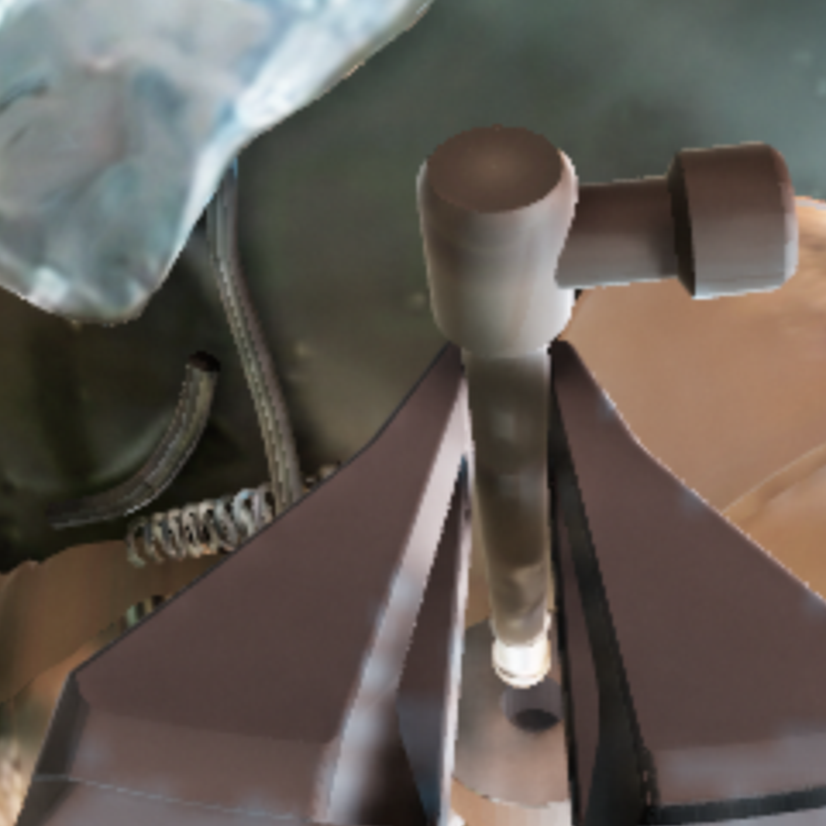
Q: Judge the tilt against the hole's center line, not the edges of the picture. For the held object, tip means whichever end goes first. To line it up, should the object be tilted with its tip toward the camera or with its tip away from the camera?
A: Tilt it 9° with its tip toward the camera.

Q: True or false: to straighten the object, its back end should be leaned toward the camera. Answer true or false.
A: false

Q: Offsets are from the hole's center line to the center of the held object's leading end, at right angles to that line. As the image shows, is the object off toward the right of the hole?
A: No

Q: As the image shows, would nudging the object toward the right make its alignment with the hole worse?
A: No
